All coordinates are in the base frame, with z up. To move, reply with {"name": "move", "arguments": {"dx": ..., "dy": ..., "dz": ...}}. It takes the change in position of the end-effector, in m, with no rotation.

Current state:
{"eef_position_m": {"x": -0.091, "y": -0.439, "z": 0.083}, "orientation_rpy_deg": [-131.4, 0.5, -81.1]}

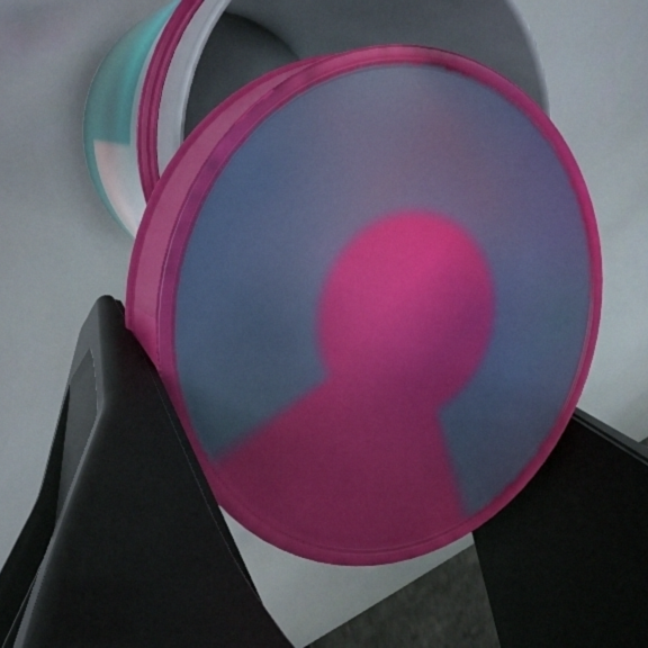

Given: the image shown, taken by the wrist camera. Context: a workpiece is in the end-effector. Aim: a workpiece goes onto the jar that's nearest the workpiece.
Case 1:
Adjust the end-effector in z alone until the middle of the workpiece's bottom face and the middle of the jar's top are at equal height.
{"name": "move", "arguments": {"dx": 0.000, "dy": 0.000, "dz": -0.009}}
